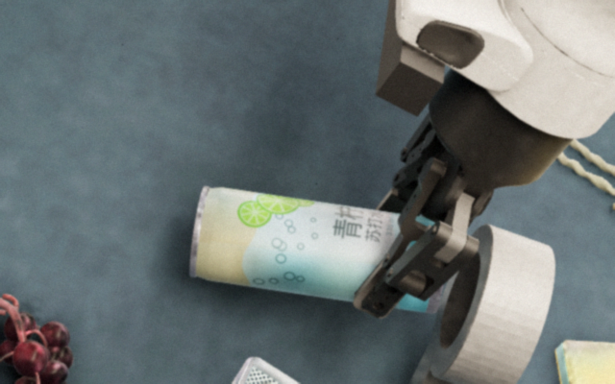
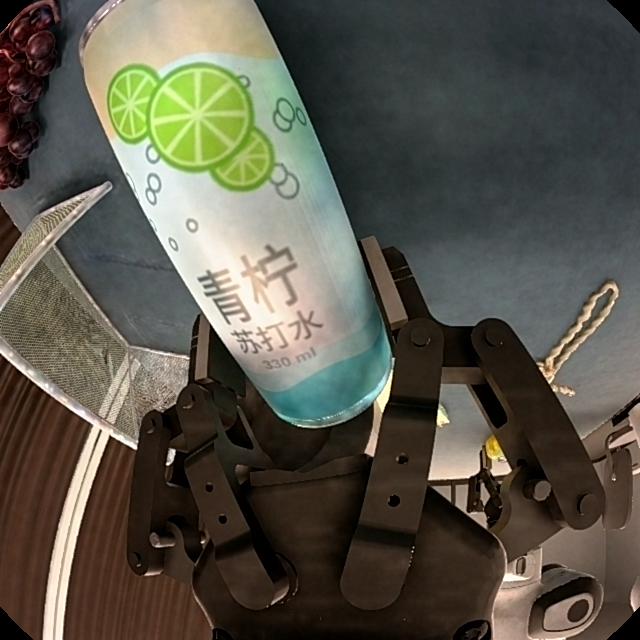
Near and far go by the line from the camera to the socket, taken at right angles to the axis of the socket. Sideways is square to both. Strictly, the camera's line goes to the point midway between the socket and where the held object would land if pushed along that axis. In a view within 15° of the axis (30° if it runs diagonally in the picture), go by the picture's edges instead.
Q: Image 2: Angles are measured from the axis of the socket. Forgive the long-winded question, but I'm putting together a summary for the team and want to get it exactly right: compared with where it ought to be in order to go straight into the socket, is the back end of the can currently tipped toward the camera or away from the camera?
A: Away

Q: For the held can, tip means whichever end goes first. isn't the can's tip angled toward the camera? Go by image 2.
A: yes

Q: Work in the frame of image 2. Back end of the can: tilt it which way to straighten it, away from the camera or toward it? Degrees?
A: Toward the camera, 12°

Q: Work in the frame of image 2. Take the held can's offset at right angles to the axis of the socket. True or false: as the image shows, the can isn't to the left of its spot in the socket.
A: True
